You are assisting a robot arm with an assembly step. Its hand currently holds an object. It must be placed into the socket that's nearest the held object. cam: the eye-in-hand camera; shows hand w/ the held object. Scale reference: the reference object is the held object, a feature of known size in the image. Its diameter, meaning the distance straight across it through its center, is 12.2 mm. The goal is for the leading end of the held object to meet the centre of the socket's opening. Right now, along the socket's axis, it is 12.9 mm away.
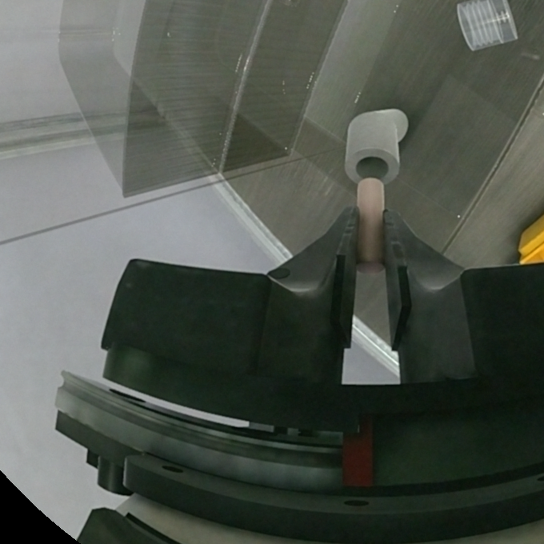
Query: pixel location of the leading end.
[370, 186]
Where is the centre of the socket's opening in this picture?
[372, 168]
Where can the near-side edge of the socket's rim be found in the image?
[372, 156]
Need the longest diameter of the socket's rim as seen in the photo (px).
33 px
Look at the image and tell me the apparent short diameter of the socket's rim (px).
24 px
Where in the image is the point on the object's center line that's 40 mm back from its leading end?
[369, 259]
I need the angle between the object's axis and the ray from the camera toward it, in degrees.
49 degrees
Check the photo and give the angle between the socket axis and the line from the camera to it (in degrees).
44 degrees
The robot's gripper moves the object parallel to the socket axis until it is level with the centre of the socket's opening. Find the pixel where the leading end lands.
[370, 167]
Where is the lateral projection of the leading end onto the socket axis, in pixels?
[372, 187]
